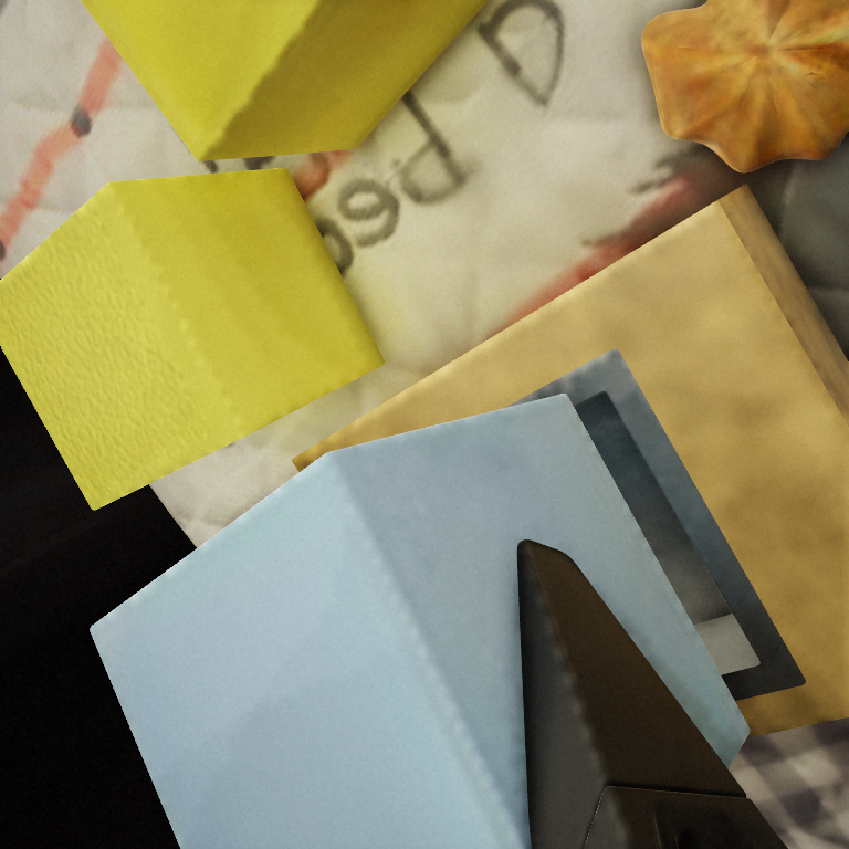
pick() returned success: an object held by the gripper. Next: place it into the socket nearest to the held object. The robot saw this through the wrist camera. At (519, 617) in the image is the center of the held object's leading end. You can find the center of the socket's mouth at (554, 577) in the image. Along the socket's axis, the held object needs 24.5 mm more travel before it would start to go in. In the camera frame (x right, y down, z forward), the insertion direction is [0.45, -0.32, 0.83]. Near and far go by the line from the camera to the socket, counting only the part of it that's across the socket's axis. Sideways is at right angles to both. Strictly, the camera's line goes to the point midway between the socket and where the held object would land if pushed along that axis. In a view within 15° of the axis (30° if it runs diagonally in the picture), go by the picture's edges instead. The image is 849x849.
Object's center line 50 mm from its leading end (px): (338, 737)
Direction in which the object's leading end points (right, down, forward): [0.58, -0.13, 0.80]
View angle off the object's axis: 36°
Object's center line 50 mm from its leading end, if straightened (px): (386, 813)

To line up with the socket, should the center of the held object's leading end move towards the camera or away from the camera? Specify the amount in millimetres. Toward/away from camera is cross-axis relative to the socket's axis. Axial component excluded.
Away, 5.3 mm

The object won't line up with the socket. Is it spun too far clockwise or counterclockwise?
It's spun 5° too far counterclockwise.

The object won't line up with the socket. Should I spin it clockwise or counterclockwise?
Spin it 5° clockwise.

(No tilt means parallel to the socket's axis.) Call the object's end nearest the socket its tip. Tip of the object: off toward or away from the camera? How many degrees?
Away, 5°

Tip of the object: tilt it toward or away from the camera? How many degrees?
Toward, 5°

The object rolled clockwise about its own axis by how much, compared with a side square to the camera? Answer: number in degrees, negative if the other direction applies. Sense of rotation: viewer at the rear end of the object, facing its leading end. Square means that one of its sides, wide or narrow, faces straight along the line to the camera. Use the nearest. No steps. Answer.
7
